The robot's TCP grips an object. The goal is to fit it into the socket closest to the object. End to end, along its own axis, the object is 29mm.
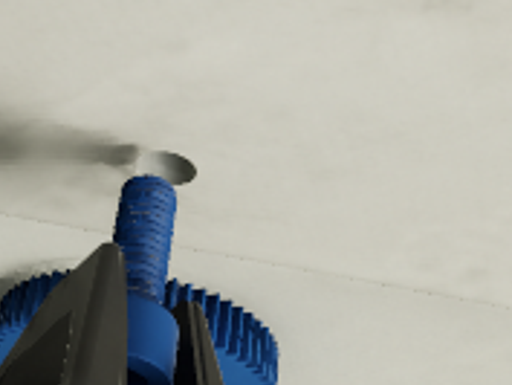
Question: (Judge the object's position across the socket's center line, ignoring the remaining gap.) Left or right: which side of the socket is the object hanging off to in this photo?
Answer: left
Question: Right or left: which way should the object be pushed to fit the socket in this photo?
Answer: It should be pushed to the right.
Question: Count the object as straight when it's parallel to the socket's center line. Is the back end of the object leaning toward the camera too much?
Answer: Yes
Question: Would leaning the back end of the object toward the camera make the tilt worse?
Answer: Yes
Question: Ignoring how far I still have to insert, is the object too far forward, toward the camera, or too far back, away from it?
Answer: It's too far forward.
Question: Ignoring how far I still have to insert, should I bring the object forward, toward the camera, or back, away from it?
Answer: I should bring it back.
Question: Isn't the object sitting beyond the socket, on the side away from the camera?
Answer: No
